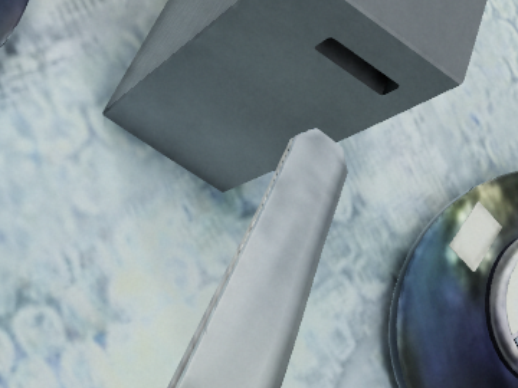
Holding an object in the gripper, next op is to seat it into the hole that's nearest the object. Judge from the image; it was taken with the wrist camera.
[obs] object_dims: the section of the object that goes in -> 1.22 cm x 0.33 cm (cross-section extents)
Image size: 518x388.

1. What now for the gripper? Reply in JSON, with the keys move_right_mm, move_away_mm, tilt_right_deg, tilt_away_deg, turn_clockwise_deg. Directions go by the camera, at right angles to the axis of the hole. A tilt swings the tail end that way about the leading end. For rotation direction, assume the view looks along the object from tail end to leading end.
{"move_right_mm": 0.3, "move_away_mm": 1.6, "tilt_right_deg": -1, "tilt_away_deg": 12, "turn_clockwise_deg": -1}
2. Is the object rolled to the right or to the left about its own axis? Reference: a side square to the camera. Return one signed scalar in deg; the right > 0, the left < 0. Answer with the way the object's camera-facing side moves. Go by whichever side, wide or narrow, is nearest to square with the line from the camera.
26
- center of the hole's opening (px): (357, 67)
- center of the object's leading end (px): (325, 141)
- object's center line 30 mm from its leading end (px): (256, 316)
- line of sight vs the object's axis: 50 deg
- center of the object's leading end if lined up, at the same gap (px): (325, 146)
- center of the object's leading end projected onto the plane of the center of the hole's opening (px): (357, 61)
